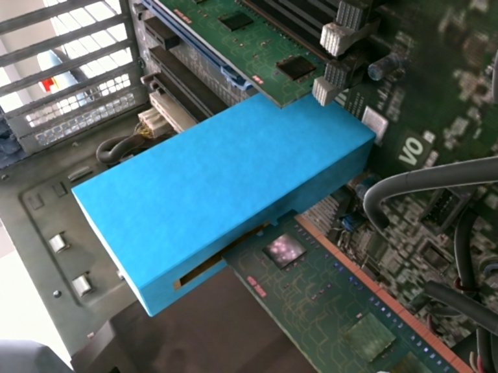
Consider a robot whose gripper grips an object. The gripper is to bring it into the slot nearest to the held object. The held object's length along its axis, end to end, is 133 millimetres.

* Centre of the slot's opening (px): [224, 252]
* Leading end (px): [258, 231]
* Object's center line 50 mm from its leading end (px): [371, 348]
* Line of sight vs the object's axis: 61°
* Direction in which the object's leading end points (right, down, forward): [-0.60, -0.58, 0.56]
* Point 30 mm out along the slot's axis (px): [282, 323]
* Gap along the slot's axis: 2 mm
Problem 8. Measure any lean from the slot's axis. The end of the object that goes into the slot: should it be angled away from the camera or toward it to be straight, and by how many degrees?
Toward the camera, 7°
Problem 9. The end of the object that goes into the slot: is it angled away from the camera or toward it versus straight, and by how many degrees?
Away from the camera, 7°
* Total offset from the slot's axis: 13 mm
